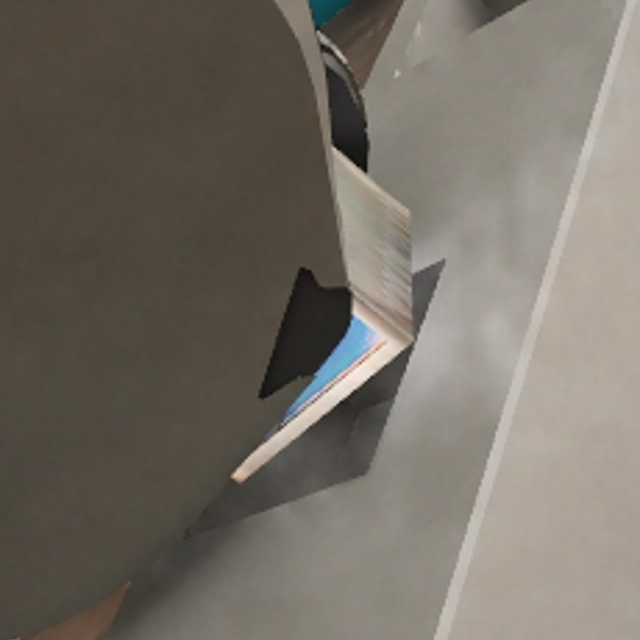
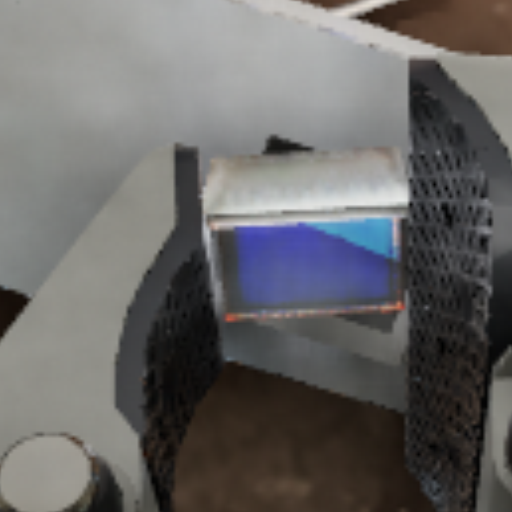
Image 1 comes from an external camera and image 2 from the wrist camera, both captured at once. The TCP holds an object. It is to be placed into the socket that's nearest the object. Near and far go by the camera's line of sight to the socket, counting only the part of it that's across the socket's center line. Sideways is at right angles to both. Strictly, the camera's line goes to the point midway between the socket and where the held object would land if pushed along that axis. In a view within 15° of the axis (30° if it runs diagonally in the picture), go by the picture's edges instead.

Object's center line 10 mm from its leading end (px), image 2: [310, 263]

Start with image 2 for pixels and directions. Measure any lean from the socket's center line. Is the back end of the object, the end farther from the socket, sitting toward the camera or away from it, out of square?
Away from it

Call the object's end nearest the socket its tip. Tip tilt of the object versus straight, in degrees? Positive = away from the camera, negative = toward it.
-3°
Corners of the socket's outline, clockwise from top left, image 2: [269, 134], [462, 198], [398, 366], [211, 308]

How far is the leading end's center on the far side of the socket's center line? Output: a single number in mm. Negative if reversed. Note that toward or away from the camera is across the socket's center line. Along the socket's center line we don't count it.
-3.4

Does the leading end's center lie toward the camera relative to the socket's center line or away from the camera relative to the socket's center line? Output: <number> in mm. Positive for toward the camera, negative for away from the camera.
3.4
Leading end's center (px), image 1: [328, 341]
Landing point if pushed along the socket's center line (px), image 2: [310, 228]
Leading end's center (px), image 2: [310, 233]
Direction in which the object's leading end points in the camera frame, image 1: [0.66, 0.59, 0.47]
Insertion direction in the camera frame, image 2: [0.03, -0.24, 0.97]
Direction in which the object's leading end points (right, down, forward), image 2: [0.04, -0.30, 0.95]
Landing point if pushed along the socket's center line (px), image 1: [345, 357]
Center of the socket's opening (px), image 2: [336, 254]

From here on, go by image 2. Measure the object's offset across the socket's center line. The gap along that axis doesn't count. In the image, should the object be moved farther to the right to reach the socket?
Yes

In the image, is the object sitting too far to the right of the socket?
No

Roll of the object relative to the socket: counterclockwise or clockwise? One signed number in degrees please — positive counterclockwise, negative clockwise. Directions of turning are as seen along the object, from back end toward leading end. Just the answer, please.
22

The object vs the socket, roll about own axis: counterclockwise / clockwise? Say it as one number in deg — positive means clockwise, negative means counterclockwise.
-22
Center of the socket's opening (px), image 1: [316, 397]
